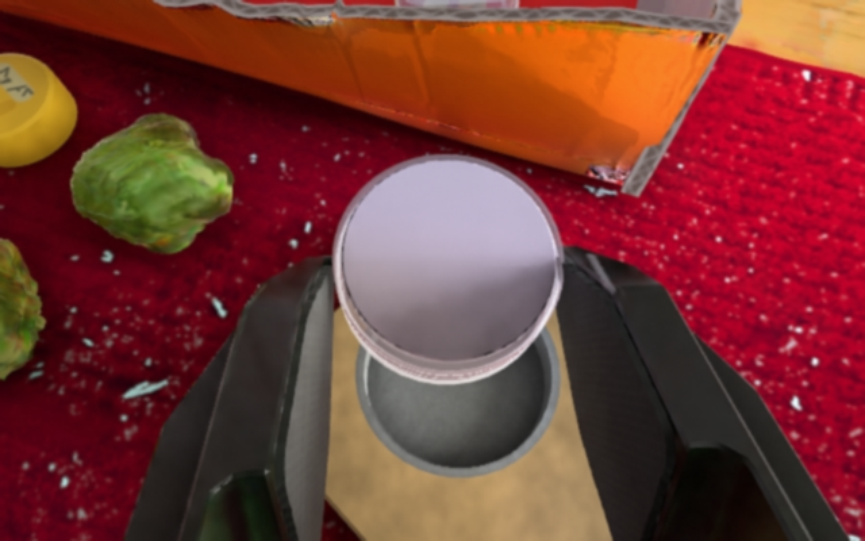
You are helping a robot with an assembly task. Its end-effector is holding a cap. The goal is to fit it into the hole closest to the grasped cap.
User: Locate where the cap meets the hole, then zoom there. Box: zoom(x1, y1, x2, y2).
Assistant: zoom(160, 41, 660, 541)
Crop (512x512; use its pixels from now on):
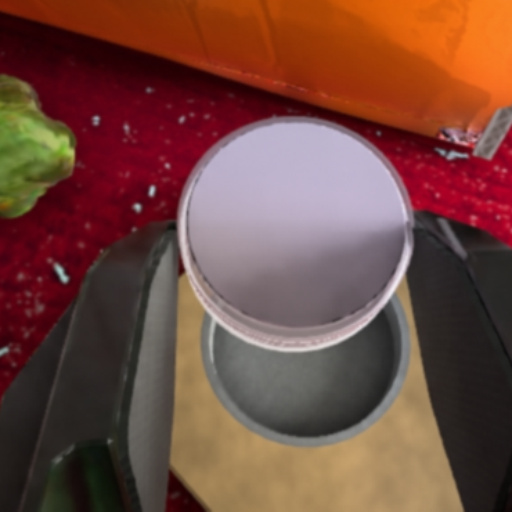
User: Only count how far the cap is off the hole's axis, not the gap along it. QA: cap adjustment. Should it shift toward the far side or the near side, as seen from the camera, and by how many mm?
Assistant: Near side, 8.5 mm
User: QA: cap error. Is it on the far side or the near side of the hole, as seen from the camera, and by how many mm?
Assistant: Far side, 8.5 mm
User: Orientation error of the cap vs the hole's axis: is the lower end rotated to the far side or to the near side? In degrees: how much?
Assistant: 3° to the far side
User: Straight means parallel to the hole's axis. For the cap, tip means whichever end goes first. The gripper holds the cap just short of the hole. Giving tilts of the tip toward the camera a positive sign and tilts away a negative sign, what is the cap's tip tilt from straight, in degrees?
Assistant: -3°
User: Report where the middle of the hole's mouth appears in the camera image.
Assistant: (305, 336)
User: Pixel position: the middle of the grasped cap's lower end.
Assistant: (291, 245)
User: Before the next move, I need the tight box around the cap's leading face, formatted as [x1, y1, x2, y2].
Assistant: [185, 150, 398, 352]
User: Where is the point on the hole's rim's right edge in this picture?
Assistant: (401, 355)
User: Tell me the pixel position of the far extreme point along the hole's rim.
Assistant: (321, 249)
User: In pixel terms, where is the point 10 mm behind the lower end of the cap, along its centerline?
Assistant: (295, 225)
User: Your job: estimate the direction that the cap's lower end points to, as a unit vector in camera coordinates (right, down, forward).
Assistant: [-0.04, 0.34, 0.94]
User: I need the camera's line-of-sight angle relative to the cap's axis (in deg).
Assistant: 19
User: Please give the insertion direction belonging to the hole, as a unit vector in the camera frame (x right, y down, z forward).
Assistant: [-0.03, 0.39, 0.92]
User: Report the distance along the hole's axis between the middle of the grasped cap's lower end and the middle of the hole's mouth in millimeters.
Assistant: Can't tell exactly when looking along the axis: about 17 to 32 mm. A look from the side would settle it.
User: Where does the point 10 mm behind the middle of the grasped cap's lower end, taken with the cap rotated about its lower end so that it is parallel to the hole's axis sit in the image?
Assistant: (294, 222)
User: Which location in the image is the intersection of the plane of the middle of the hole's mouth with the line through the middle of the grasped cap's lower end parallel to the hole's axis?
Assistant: (286, 294)
